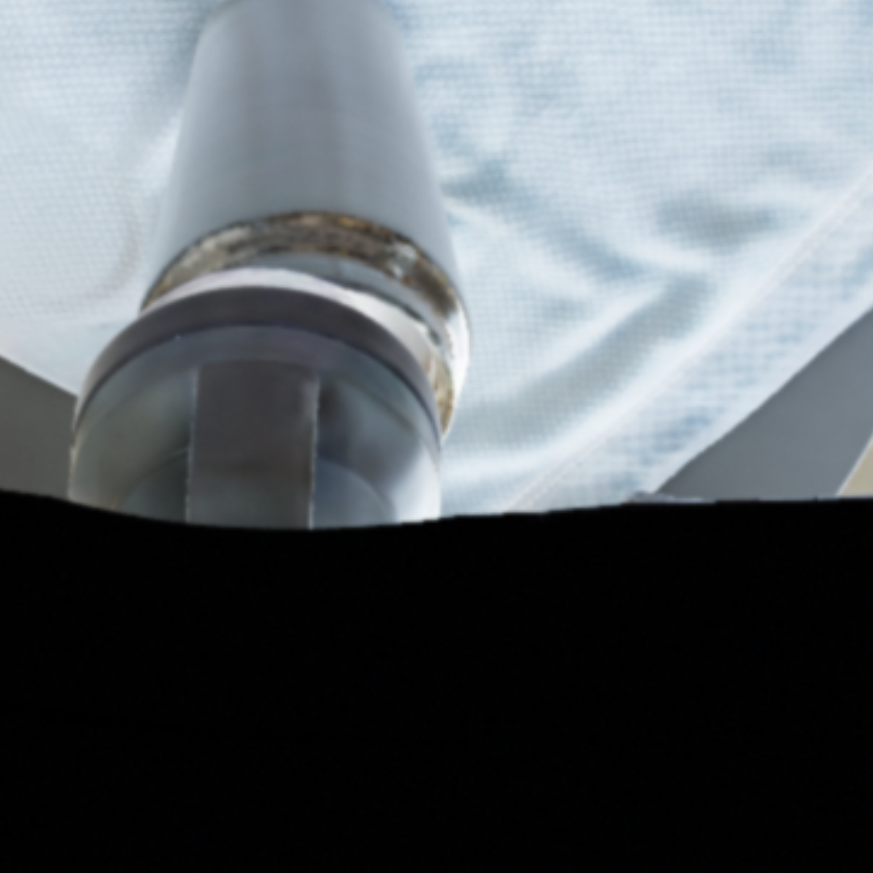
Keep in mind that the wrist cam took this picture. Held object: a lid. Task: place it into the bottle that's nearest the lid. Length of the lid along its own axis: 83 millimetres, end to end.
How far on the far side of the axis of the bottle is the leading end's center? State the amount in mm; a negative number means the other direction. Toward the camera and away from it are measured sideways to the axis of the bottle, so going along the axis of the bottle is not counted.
-7.9
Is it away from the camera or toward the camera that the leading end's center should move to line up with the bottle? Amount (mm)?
7.9 mm away
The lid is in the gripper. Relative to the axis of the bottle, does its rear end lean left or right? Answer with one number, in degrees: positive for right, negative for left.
0.0
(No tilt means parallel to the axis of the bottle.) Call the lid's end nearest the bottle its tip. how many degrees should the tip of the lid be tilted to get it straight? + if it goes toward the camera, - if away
+4.8°
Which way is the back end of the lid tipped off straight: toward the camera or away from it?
The back end is tipped toward the camera.
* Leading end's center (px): [259, 393]
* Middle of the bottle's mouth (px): [303, 406]
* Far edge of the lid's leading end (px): [258, 502]
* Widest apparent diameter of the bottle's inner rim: 292 px
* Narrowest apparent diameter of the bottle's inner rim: 219 px
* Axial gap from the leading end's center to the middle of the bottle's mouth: 4.7 mm
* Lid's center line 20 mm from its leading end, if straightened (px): [256, 452]
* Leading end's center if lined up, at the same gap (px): [303, 419]
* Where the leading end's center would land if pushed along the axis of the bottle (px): [259, 380]
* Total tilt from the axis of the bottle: 4.8°
